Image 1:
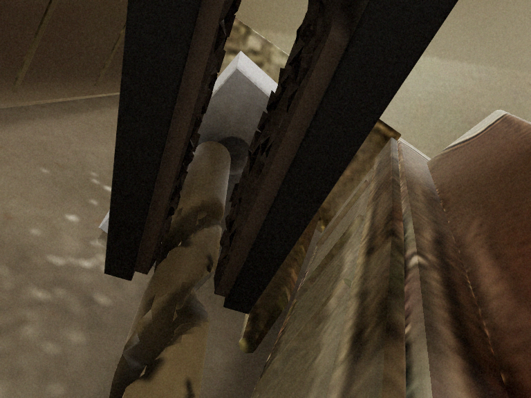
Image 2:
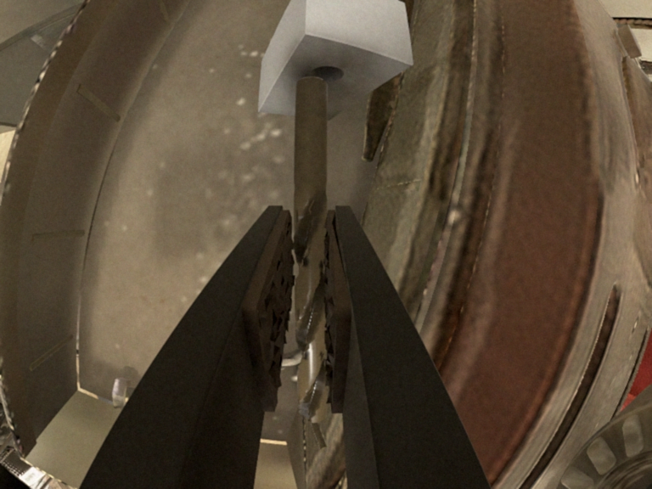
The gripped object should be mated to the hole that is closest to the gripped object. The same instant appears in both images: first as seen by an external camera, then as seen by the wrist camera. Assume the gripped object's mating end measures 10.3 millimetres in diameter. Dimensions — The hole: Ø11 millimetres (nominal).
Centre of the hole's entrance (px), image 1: (232, 155)
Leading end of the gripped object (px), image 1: (211, 158)
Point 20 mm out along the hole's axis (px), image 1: (228, 183)
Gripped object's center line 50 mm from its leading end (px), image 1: (190, 247)
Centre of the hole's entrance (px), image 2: (327, 74)
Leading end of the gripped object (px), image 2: (311, 82)
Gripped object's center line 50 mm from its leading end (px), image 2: (310, 232)
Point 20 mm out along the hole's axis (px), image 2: (326, 129)
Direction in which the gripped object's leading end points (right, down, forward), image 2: [0.00, -1.00, -0.07]
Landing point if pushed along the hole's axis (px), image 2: (311, 76)
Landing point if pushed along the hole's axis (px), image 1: (212, 155)
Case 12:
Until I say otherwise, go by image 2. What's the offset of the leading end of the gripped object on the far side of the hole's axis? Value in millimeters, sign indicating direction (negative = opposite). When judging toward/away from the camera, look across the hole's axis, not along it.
+1.8
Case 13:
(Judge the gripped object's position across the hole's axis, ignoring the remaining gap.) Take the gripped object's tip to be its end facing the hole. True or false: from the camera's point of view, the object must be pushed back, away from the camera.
False
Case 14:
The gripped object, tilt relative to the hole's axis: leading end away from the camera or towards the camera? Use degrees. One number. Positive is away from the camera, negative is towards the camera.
+1
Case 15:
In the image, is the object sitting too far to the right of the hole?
No
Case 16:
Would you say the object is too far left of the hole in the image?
Yes
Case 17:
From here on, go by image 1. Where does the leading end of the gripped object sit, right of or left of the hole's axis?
Left
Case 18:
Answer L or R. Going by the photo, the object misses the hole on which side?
L
